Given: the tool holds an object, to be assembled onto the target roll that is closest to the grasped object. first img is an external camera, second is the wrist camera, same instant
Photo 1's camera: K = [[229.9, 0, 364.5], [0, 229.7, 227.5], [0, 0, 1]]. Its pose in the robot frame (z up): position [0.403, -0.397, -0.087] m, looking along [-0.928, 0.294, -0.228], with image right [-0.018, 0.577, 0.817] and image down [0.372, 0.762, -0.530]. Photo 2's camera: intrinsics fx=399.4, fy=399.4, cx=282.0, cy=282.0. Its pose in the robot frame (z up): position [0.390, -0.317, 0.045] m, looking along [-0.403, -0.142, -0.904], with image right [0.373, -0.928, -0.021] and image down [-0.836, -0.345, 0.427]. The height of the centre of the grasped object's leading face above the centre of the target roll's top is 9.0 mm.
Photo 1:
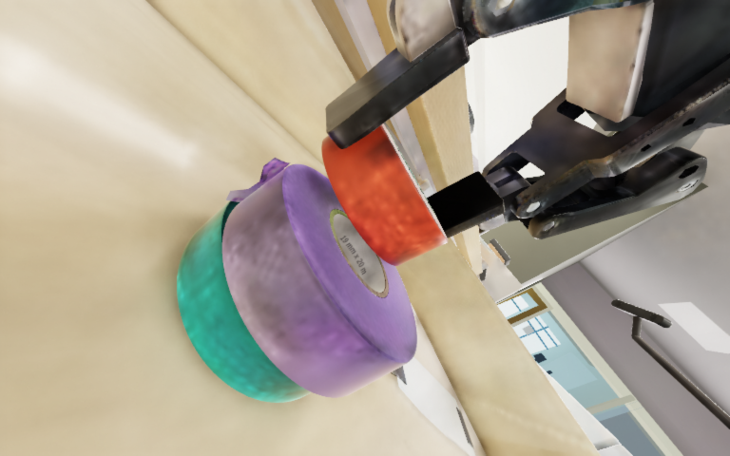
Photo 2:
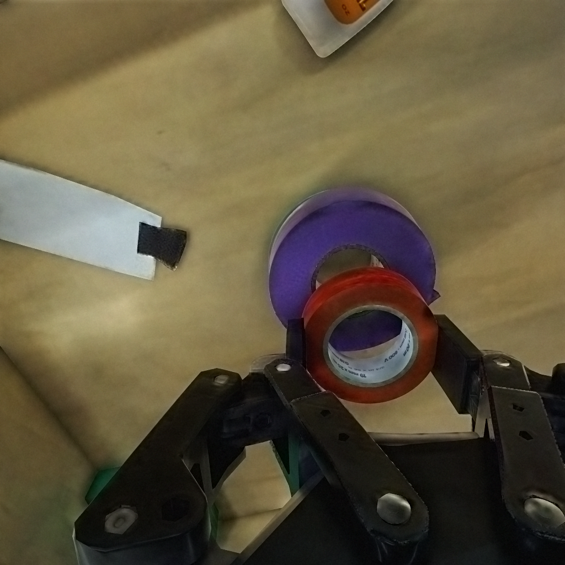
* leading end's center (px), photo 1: [366, 202]
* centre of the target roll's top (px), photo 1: [362, 249]
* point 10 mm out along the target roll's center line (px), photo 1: [386, 234]
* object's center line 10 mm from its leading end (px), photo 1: [390, 188]
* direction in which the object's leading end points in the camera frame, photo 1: [-0.84, 0.46, 0.30]
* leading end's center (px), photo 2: [363, 325]
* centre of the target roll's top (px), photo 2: [350, 283]
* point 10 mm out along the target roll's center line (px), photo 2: [354, 294]
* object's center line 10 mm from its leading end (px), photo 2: [367, 335]
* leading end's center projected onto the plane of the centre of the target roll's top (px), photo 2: [359, 314]
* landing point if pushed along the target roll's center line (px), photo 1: [347, 215]
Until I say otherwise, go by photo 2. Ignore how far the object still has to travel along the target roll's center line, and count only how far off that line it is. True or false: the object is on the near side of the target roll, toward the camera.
False
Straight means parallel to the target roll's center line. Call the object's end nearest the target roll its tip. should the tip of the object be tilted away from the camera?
no
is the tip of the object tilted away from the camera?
yes
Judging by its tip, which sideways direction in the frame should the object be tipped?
Right
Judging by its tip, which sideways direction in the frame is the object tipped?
Left
